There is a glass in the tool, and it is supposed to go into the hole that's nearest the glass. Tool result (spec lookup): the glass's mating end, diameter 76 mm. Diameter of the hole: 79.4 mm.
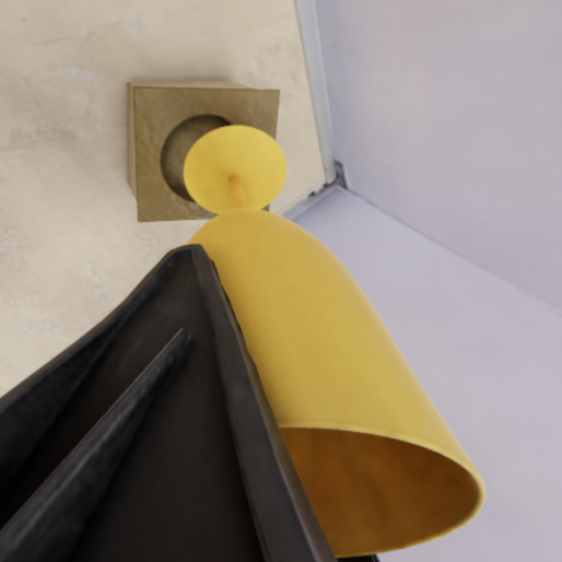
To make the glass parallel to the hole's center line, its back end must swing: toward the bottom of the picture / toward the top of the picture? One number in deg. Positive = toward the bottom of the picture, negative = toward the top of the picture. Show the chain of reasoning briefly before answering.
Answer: Leading end at (234, 173)
50 mm back along its center line: (239, 213)
If it were straight, that would be at (258, 195)
The difference has a component of 19.0 px toward the bottom of the picture
At about 1.6 px/mm, that's 19.0 / 1.6 = 11.9 mm
Its back end leans asin(11.9 / 50) = 14° that way, so its leading end points toward the top of the picture
Answer: -14
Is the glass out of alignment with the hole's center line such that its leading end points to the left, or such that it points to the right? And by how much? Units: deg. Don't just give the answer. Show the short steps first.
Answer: Leading end at (234, 173)
50 mm back along its center line: (239, 213)
If it were straight, that would be at (258, 195)
The difference has a component of 16.5 px to the left
At about 1.64 px/mm, that's 16.5 / 1.64 = 10.1 mm
Its back end leans asin(10.1 / 50) = 12° that way, so its leading end points to the right
Answer: right, 12°
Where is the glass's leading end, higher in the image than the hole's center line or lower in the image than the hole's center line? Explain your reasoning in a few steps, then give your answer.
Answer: Leading end at (234, 173), hole at (206, 160)
Gap along the axis ≈ 38.6 mm
Pushed straight in, it lands at (221, 162)
Its miss has a component of 2.1 px toward the bottom of the picture
Scale that way ≈ 1.12 px/mm
Offset = 2.1 / 1.12 = 1.9 mm
Answer: lower
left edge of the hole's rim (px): (160, 162)
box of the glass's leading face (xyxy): [183, 124, 286, 214]
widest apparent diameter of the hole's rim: 92 px
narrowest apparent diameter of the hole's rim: 87 px
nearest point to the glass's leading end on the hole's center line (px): (216, 171)
